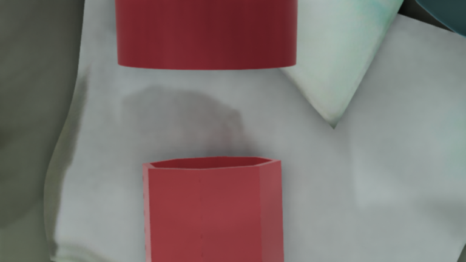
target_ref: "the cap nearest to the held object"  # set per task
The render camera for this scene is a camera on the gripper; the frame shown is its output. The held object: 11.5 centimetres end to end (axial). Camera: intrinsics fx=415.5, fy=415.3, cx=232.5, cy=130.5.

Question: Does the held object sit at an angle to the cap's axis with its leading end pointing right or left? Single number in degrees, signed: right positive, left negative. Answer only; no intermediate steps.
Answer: -1
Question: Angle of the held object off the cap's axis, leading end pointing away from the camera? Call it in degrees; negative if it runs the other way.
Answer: 12
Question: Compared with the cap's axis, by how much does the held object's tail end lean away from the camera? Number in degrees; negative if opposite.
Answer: -12
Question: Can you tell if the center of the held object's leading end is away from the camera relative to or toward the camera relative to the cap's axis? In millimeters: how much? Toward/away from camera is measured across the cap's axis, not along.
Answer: Unclear from this view: somewhere between 8.0 mm toward and 5.0 mm away. A closer look or another angle would help.
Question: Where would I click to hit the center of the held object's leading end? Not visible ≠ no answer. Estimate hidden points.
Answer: (210, 161)
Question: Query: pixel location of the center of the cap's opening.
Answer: (208, 63)
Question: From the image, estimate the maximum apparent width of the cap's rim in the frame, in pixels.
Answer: 168 px
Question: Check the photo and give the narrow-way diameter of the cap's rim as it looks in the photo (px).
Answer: 11 px
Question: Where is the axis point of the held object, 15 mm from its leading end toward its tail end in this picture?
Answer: (213, 234)
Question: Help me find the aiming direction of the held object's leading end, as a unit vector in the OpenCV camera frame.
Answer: [-0.03, -1.00, -0.02]
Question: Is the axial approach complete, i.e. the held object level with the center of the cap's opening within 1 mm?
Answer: no
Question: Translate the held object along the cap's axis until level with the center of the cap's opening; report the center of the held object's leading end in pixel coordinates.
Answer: (209, 63)
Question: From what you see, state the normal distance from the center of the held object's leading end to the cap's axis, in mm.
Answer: 0.3 mm
